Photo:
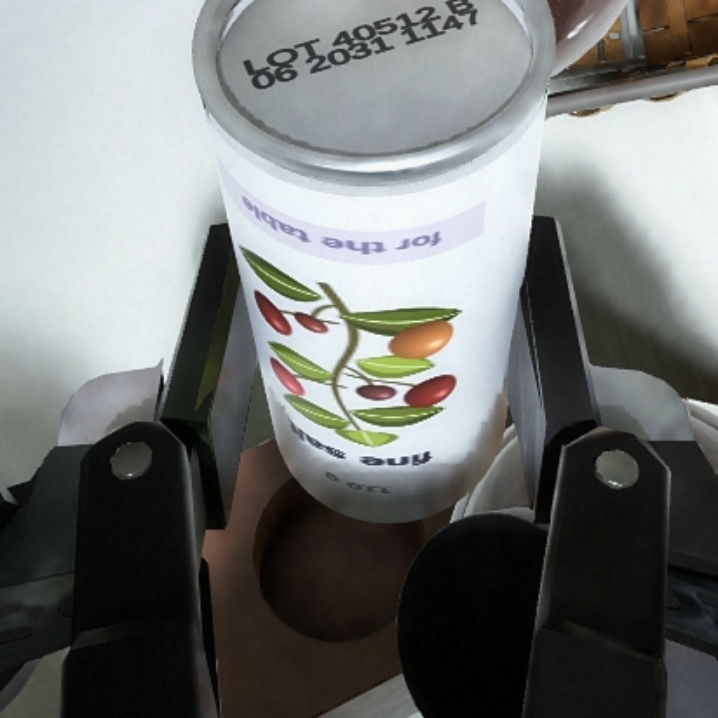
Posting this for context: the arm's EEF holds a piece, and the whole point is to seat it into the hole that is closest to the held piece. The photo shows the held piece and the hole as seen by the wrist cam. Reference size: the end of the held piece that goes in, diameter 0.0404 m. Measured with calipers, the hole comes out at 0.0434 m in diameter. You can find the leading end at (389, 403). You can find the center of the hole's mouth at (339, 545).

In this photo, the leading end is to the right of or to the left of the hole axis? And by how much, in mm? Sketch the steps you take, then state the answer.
Leading end at (389, 403), hole at (339, 545)
Gap along the axis ≈ 100.6 mm
Pushed straight in, it lands at (391, 601)
Its miss has a component of 48.8 px to the right
Scale that way ≈ 4.07 px/mm
Offset = 48.8 / 4.07 = 12.0 mm
Final answer: right, 12.0 mm

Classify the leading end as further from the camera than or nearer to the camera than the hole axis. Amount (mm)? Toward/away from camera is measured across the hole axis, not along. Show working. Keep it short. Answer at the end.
Leading end at (389, 403), hole at (339, 545)
Gap along the axis ≈ 100.6 mm
Pushed straight in, it lands at (391, 601)
Its miss has a component of 59.6 px nearer to the camera
Scale that way ≈ 4.31 px/mm
Offset = 59.6 / 4.31 = 13.8 mm
Final answer: nearer, 13.8 mm

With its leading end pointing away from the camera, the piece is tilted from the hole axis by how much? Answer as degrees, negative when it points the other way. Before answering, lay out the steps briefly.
If it were straight, the piece would be seen about 27° from end-on
It's seen about 26° from end-on
Its rear end leans 27 - 26 = 1° nearer to the camera, so its leading end points further from the camera
Final answer: 1

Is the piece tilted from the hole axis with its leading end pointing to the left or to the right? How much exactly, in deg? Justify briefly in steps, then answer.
Leading end at (389, 403)
50 mm back along its center line: (381, 235)
If it were straight, that would be at (387, 233)
The difference has a component of 5.6 px to the left
At about 7.15 px/mm, that's 5.6 / 7.15 = 0.8 mm
Its rear end leans asin(0.8 / 50) = 1° that way, so its leading end points to the right
Final answer: right, 1°

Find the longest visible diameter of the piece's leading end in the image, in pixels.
233 px

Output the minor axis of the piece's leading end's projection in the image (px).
220 px

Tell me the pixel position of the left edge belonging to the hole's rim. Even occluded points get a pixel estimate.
(252, 553)

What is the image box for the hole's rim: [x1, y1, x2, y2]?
[253, 460, 426, 641]

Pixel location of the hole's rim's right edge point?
(425, 538)

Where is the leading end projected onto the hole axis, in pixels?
(317, 337)

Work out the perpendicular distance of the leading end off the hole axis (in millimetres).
18.3 mm
